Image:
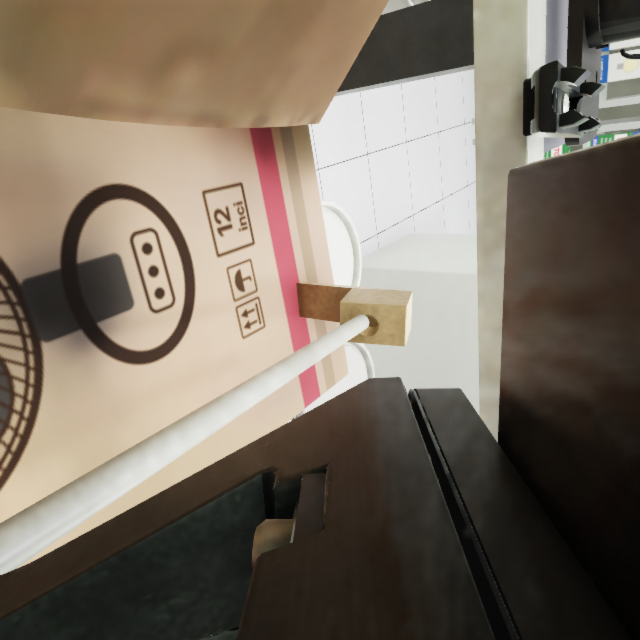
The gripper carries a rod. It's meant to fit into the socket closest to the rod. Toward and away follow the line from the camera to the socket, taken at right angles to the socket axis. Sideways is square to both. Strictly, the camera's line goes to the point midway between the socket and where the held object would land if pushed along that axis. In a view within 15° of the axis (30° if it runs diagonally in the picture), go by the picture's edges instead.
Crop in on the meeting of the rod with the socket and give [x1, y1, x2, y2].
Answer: [300, 270, 400, 370]
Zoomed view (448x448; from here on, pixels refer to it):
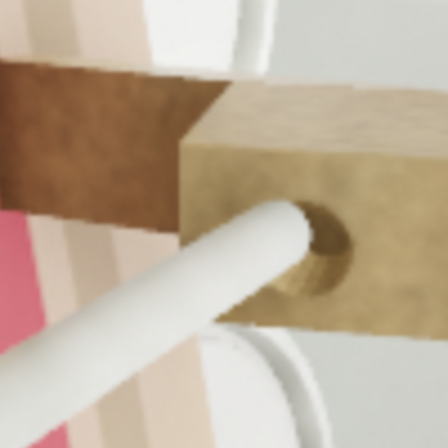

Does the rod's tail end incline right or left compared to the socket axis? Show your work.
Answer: Leading end at (277, 233)
50 mm back along its center line: (95, 348)
If it were straight, that would be at (169, 403)
The difference has a component of 92.3 px left
At about 11.68 px/mm, that's 92.3 / 11.68 = 7.9 mm
Its tail end leans asin(7.9 / 50) = 9° that way, so its leading end points right
Final answer: Left

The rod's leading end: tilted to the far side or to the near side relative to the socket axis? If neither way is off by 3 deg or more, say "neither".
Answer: neither

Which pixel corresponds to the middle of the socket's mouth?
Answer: (302, 250)

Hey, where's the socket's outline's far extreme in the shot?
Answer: (278, 290)

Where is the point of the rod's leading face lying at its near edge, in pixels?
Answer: (294, 205)

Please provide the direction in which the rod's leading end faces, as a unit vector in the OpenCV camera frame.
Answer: [0.39, -0.19, 0.90]

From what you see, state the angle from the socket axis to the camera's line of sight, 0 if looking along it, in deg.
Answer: 20

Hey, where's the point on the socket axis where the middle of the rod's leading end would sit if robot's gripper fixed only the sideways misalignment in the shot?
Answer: (298, 257)

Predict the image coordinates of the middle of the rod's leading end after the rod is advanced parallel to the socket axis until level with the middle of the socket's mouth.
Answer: (281, 226)
